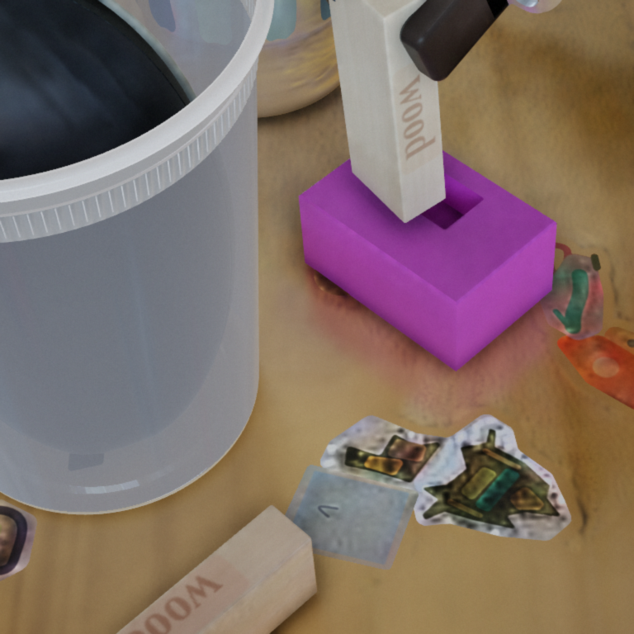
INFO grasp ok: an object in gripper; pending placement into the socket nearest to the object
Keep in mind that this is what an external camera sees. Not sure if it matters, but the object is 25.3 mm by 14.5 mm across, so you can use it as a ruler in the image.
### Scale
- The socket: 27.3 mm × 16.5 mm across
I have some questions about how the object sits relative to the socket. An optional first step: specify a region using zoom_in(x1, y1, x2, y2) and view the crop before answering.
zoom_in(140, 0, 520, 380)
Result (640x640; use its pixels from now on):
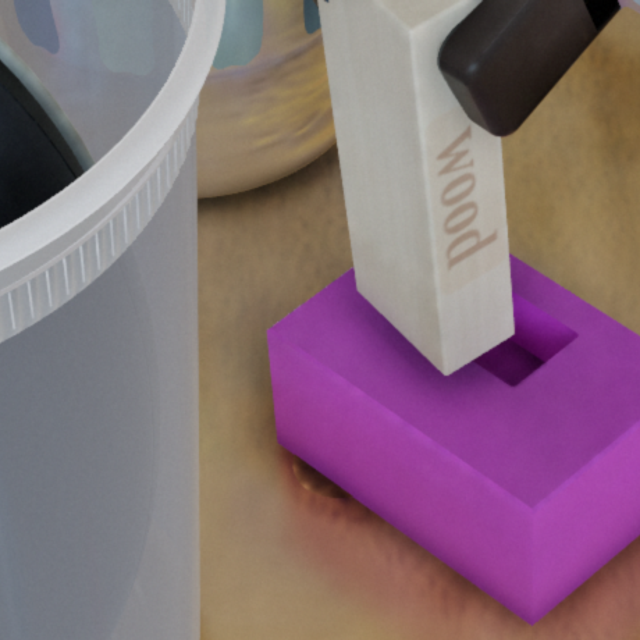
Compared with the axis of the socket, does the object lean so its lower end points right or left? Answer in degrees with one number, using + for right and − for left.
3
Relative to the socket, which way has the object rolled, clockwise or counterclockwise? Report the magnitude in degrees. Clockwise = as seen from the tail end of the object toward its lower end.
Clockwise, 10°
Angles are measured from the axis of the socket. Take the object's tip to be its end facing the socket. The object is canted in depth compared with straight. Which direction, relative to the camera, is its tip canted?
Away from the camera
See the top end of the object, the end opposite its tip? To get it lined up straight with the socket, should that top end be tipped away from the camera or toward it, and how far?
Away from the camera, 3 degrees.
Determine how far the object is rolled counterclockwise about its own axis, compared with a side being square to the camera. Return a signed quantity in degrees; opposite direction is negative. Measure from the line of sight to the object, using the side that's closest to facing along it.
32
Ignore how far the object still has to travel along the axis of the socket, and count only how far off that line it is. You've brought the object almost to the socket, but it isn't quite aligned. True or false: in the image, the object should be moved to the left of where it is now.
False
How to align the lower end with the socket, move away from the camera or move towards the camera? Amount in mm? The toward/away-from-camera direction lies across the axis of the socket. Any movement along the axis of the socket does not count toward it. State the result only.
Away, 4.3 mm
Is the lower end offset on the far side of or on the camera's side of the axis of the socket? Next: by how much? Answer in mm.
Camera's side, 4.3 mm
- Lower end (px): [435, 312]
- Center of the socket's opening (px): [487, 322]
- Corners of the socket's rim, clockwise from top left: [394, 309], [461, 258], [580, 335], [513, 388]
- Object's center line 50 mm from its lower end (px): [412, 93]
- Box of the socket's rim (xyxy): [394, 258, 580, 388]
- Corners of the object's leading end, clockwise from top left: [355, 290], [424, 249], [516, 335], [445, 378]
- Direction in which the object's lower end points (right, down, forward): [0.11, 0.60, 0.79]
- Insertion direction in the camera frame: [0.06, 0.65, 0.76]
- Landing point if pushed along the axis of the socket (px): [436, 341]
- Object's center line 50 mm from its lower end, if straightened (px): [427, 80]
